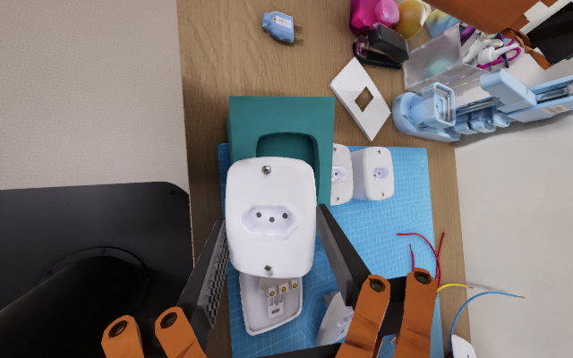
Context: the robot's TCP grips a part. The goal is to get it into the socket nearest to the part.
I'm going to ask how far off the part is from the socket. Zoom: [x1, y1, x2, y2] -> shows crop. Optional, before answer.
[200, 60, 440, 300]
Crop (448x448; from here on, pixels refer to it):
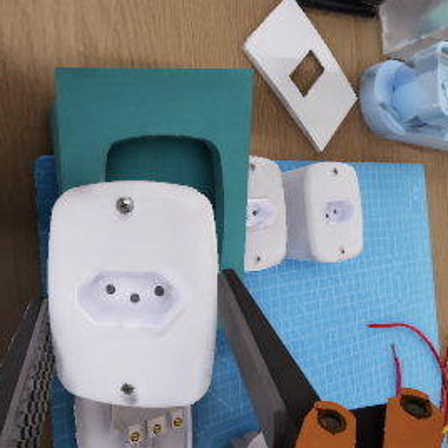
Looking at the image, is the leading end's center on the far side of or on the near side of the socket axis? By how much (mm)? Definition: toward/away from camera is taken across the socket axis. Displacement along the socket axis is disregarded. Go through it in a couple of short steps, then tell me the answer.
Leading end at (153, 271), socket at (162, 218)
Gap along the axis ≈ 14.6 mm
Pushed straight in, it lands at (153, 262)
Its miss has a component of 41.8 px to the far side
Scale that way ≈ 1.92 px/mm
Offset = 41.8 / 1.92 = 21.8 mm
Answer: 21.8 mm to the far side
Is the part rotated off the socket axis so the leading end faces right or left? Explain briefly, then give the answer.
Leading end at (153, 271)
30 mm back along its center line: (138, 286)
If it were straight, that would be at (156, 297)
The difference has a component of 16.1 px left
At about 2.54 px/mm, that's 16.1 / 2.54 = 6.3 mm
Its back end leans asin(6.3 / 30) = 12° that way, so its leading end points right
Answer: right
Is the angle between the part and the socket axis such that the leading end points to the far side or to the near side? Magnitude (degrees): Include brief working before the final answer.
Leading end at (153, 271)
30 mm back along its center line: (138, 286)
If it were straight, that would be at (156, 297)
The difference has a component of 12.5 px to the near side
At about 2.38 px/mm, that's 12.5 / 2.38 = 5.3 mm
Its back end leans asin(5.3 / 30) = 10° that way, so its leading end points to the far side
Answer: 10° to the far side
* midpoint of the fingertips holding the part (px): (137, 293)
